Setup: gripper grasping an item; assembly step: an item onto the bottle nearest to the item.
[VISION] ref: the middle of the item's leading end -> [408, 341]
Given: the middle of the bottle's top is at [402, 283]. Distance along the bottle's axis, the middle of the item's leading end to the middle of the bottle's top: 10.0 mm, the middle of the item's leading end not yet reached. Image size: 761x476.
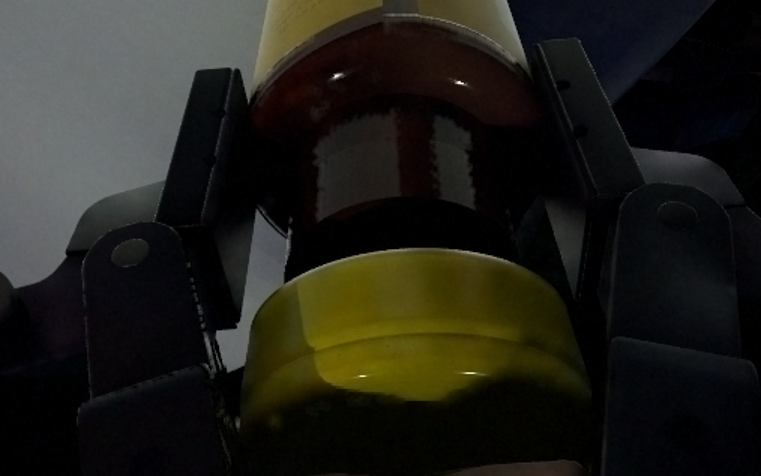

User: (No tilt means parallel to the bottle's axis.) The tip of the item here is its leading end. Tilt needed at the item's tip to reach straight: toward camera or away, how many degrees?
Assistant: Away, 7.2°

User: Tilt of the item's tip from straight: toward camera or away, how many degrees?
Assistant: Toward, 7.2°

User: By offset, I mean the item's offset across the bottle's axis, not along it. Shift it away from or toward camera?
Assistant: Away
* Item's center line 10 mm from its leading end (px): [414, 418]
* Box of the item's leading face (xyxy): [250, 248, 568, 408]
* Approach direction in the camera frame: [-0.01, -0.66, 0.75]
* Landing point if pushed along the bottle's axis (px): [404, 279]
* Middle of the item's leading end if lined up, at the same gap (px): [406, 344]
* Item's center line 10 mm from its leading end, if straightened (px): [413, 413]
